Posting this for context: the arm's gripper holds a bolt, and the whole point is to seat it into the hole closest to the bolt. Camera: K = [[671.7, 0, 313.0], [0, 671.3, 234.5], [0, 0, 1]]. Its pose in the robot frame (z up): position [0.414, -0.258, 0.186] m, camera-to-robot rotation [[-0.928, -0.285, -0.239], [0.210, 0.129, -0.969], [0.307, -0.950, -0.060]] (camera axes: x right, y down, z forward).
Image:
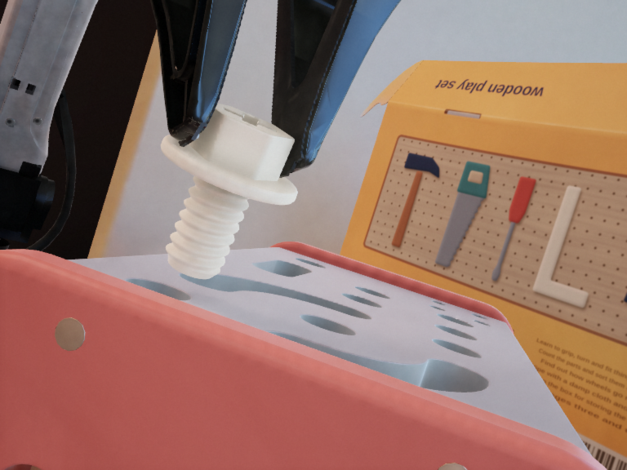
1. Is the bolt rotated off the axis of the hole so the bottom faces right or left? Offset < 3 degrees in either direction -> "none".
Left

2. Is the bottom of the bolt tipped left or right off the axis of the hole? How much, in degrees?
Left, 4 degrees

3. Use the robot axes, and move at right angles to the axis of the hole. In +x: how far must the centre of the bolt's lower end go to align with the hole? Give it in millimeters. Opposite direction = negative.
6

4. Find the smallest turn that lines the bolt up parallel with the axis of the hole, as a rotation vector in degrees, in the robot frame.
[12, 4, 0]

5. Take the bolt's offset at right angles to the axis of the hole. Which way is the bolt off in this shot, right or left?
It's off to the right.

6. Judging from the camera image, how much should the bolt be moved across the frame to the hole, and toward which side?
6 mm toward the left

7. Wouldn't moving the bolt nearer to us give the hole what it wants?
Yes

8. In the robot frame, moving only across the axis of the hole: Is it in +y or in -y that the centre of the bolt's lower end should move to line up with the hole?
+y

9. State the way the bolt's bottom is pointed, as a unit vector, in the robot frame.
[0.06, -0.20, -0.98]

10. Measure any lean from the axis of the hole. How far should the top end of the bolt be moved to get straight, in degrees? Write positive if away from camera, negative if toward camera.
+11°

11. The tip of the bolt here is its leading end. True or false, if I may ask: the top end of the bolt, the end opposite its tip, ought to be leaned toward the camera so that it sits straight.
False

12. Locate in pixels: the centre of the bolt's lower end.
(191, 267)

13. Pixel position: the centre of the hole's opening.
(158, 289)

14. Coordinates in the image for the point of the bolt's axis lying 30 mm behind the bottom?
(238, 153)

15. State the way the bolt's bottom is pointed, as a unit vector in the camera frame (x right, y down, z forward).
[-0.40, 0.89, 0.24]

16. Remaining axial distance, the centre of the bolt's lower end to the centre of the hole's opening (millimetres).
6 mm

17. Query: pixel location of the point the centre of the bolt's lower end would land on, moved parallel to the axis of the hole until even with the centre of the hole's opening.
(183, 292)
